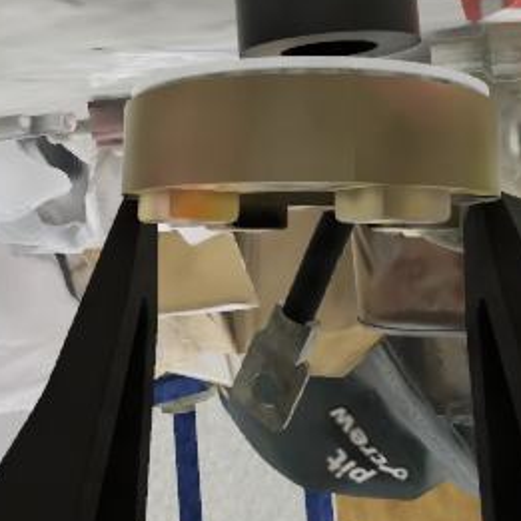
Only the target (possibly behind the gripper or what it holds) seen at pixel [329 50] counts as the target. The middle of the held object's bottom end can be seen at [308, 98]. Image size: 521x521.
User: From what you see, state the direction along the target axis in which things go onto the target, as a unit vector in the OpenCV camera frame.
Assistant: [-0.08, -0.99, 0.11]
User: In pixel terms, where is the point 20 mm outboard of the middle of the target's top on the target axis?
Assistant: [341, 190]
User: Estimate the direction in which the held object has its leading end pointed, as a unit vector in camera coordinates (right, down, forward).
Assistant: [0.01, -0.98, 0.19]
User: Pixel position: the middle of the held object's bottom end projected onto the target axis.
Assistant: [332, 91]
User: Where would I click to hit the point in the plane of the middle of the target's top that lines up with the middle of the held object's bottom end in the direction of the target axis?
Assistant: [305, 58]
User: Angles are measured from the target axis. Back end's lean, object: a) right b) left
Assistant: b
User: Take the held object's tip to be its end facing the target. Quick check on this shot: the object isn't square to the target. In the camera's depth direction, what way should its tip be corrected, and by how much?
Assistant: Toward the camera, 5°
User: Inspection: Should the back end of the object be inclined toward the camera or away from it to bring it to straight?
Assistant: The back end should be inclined 5° away from the camera.
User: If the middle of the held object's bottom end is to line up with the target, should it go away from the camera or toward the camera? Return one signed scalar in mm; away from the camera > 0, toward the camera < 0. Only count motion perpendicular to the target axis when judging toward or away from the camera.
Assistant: -6
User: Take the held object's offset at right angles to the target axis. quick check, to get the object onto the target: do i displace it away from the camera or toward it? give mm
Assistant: toward the camera, 6 mm
